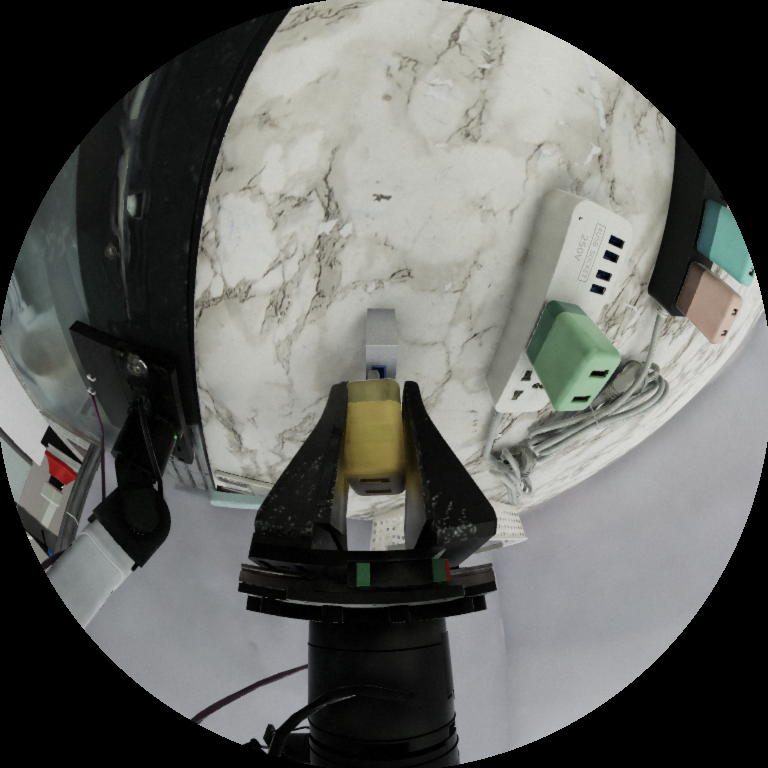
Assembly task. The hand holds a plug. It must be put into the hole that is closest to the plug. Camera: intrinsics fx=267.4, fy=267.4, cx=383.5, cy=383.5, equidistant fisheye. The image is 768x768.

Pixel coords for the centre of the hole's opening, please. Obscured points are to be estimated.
(378, 376)
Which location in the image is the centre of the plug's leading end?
(374, 378)
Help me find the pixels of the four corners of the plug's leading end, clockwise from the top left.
(368, 370), (378, 369), (380, 385), (371, 385)
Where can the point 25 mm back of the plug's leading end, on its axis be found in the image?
(375, 416)
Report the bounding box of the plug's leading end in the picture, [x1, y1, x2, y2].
[368, 369, 380, 385]
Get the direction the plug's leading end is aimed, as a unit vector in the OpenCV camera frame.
[-0.03, -0.79, 0.61]
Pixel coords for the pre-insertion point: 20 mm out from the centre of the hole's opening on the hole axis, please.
(379, 403)
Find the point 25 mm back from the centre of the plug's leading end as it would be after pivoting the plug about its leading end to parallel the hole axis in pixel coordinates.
(374, 413)
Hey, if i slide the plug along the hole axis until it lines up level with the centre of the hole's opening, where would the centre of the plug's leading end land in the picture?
(374, 376)
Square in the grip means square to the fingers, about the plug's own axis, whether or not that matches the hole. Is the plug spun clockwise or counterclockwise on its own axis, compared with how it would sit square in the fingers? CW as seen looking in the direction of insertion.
counterclockwise
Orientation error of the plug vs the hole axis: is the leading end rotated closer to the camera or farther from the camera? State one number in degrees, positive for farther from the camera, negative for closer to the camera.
-5
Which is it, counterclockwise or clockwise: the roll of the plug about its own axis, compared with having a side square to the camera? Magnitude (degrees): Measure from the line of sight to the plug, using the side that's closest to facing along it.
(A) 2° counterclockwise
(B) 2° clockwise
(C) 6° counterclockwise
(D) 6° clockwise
C
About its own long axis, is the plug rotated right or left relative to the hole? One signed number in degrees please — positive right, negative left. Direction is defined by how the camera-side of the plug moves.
-7
